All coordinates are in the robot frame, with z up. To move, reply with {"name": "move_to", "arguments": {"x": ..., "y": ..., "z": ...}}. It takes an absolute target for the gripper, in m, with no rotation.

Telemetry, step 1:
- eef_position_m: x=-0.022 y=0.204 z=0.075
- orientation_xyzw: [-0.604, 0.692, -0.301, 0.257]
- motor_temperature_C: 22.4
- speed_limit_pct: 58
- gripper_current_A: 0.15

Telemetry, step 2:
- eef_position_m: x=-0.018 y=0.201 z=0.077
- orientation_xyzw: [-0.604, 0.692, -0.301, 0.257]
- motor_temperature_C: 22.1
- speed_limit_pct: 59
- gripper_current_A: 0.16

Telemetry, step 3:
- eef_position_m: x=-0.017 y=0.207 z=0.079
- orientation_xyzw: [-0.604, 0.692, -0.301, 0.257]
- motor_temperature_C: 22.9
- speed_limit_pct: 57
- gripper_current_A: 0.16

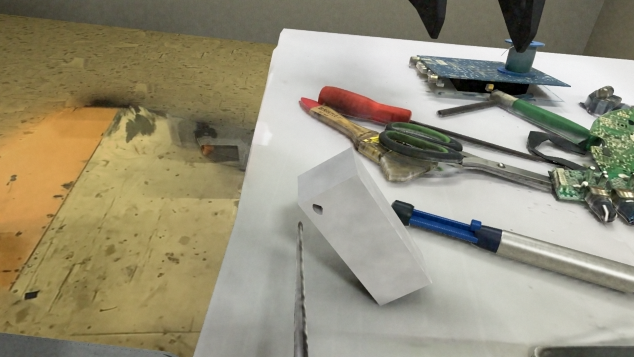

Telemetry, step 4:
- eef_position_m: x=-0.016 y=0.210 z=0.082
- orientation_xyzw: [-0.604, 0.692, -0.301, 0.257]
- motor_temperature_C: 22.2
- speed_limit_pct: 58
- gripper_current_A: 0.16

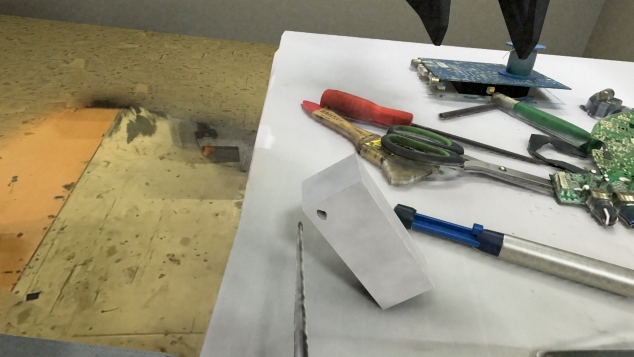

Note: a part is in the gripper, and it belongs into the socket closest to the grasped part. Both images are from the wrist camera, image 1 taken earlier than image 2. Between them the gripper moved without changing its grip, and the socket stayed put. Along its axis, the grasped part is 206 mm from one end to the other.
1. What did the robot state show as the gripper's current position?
x=-0.016 y=0.210 z=0.082
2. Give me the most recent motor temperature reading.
22.2 C
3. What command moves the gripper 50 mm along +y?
{"name": "move_to", "arguments": {"x": -0.016, "y": 0.260, "z": 0.082}}
